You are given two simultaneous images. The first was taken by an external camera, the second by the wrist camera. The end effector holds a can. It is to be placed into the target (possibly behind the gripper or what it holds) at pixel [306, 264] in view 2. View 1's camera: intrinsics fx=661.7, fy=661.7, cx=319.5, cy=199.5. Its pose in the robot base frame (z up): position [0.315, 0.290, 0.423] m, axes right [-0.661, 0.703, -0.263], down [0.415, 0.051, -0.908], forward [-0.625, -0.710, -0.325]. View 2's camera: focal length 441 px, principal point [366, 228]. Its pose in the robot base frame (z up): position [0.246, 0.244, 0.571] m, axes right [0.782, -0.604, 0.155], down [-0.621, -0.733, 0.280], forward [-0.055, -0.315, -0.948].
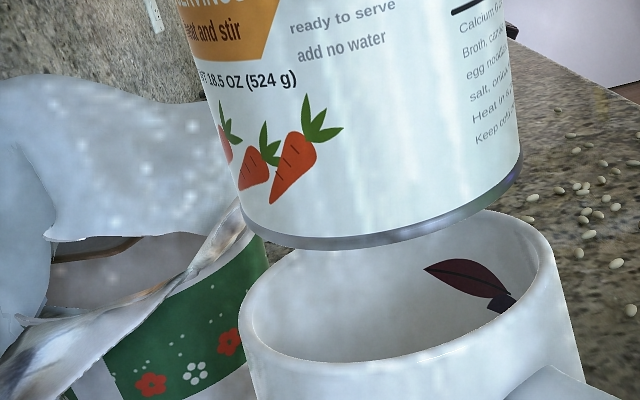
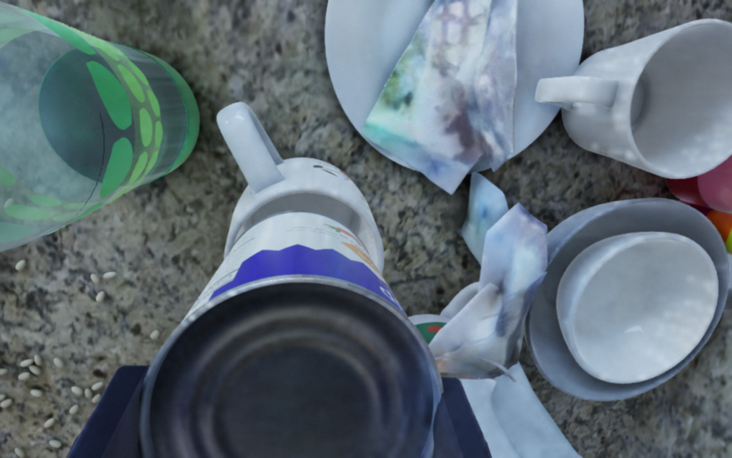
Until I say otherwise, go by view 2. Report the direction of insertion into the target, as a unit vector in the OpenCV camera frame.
[-0.16, -0.28, 0.95]
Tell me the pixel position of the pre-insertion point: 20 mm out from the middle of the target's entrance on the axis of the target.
[307, 278]
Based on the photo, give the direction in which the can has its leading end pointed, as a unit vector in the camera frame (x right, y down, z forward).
[-0.14, -0.18, 0.97]
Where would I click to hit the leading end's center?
[299, 285]
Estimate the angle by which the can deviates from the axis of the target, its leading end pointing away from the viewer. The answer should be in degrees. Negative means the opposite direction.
+6
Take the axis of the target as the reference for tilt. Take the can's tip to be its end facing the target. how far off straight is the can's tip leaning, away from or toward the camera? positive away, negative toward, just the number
+6°
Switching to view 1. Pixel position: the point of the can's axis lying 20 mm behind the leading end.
[362, 105]
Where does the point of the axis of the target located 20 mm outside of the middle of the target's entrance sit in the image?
[371, 208]
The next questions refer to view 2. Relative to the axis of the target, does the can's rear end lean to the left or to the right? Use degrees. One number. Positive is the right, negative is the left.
-1
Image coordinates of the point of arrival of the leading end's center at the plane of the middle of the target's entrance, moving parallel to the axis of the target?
[299, 264]
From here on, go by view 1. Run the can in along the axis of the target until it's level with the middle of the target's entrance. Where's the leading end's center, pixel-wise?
[401, 268]
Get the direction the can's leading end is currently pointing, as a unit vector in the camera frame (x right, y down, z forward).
[0.23, 0.88, 0.42]
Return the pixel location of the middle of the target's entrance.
[387, 272]
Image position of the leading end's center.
[377, 175]
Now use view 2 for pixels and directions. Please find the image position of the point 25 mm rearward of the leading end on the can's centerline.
[299, 302]
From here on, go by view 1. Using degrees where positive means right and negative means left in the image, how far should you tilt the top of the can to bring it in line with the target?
-2°
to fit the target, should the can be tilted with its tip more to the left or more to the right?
right
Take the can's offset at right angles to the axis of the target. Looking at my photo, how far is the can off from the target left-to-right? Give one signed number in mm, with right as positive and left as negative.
+3.9 mm
